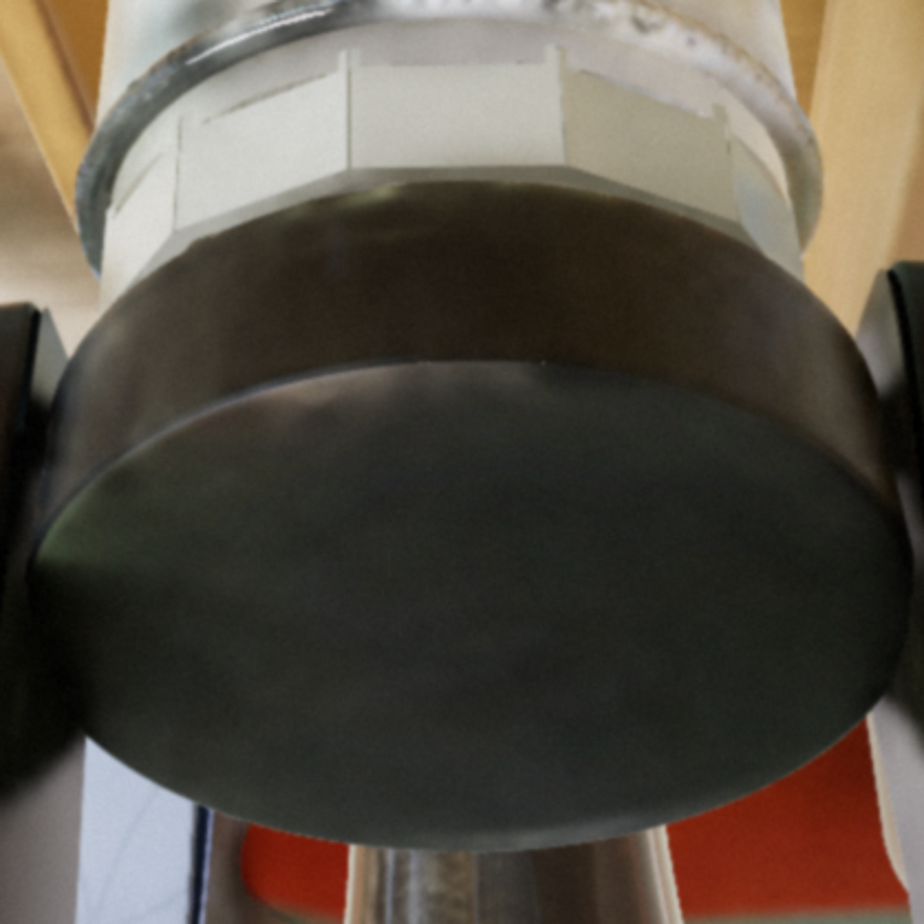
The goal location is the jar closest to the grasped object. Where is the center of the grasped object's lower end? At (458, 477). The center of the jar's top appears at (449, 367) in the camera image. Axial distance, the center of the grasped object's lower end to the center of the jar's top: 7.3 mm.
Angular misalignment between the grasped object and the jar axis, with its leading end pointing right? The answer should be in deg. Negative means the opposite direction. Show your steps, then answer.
Leading end at (458, 477)
10 mm back along its center line: (465, 618)
If it were straight, that would be at (464, 634)
The difference has a component of 1.3 px right
At about 17.52 px/mm, that's 1.3 / 17.52 = 0.1 mm
Its rear end leans asin(0.1 / 10) = 1° that way, so its leading end points left
=> -1
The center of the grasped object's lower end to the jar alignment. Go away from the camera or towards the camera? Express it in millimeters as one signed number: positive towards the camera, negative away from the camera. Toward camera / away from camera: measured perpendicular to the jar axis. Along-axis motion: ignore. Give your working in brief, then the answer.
Leading end at (458, 477), jar at (449, 367)
Gap along the axis ≈ 7.3 mm
Pushed straight on, it lands at (455, 372)
Its miss has a component of 5.6 px away from the camera
Scale that way ≈ 7.83 px/mm
Offset = 5.6 / 7.83 = 0.7 mm
=> 0.7
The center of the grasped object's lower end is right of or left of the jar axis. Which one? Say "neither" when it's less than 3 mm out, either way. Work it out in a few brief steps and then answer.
Leading end at (458, 477), jar at (449, 367)
Gap along the axis ≈ 7.3 mm
Pushed straight on, it lands at (455, 372)
Its miss has a component of 5.6 px right
Scale that way ≈ 15.94 px/mm
Offset = 5.6 / 15.94 = 0.4 mm
=> neither
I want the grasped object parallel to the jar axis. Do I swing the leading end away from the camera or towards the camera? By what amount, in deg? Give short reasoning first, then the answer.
If it were straight, the grasped object would be seen about 64° from end-on
It's seen about 53° from end-on
Its rear end leans 64 - 53 = 11° towards the camera, so its leading end points away from the camera
=> 11 deg towards
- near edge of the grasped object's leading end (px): (448, 177)
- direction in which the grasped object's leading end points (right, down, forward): [0.02, -0.71, 0.71]
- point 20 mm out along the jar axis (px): (459, 675)
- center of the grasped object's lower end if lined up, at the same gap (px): (452, 472)
